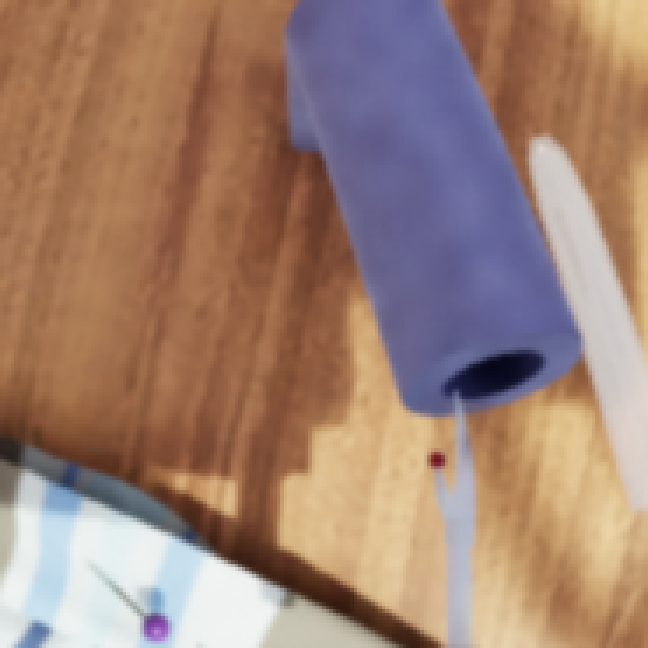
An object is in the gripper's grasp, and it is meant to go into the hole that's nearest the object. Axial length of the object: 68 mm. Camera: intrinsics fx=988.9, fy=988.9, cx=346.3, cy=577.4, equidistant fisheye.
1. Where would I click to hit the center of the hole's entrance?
(493, 376)

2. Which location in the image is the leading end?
(457, 391)

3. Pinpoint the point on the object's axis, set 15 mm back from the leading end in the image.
(459, 530)

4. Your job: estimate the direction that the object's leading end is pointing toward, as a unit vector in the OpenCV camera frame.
[-0.01, -1.00, 0.01]

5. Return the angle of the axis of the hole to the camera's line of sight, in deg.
70

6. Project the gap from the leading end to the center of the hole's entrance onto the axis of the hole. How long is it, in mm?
1 mm

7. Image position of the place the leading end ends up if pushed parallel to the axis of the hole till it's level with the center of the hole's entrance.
(455, 385)

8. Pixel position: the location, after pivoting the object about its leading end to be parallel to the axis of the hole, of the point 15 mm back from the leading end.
(498, 521)

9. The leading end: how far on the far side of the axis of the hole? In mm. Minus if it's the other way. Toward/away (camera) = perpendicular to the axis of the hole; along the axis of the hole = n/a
-1

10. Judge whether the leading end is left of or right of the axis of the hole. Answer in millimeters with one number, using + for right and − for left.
-4

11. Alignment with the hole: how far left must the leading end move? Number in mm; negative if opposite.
-4

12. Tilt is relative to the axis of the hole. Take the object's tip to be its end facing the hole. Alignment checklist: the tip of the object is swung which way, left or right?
right

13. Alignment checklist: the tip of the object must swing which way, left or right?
left

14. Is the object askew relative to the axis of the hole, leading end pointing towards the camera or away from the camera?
Towards
